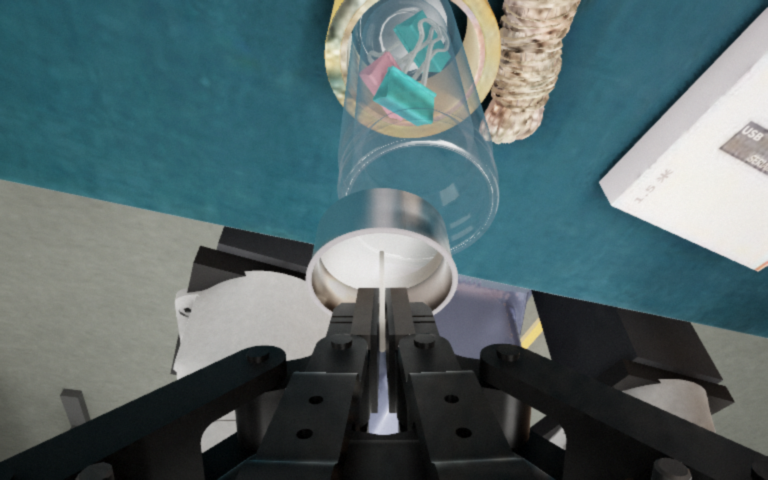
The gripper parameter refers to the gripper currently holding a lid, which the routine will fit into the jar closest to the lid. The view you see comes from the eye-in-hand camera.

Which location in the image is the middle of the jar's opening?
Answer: (418, 207)
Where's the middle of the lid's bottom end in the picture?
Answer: (381, 239)
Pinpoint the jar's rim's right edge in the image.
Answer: (490, 204)
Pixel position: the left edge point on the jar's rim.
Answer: (348, 210)
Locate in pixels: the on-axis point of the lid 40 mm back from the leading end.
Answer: (382, 330)
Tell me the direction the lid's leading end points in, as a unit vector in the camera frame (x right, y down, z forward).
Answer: [-0.01, -0.70, 0.72]
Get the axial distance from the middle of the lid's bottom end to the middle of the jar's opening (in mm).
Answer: 14.7 mm
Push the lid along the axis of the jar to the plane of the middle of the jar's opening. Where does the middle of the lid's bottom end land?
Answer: (381, 213)
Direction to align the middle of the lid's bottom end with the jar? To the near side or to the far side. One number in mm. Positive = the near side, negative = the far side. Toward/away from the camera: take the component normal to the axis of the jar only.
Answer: 2.1
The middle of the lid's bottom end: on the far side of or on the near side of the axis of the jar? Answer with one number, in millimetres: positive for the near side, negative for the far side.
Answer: -2.1
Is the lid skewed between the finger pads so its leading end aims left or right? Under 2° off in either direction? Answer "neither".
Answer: neither
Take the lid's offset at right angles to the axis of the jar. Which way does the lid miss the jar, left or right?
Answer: left
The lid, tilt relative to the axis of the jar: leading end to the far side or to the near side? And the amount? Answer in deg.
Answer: near side, 1°
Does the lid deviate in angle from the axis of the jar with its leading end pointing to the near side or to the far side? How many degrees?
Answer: near side, 1°
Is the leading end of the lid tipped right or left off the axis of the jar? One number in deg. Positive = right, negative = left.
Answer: 0
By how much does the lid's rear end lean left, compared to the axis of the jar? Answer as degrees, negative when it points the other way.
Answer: 0
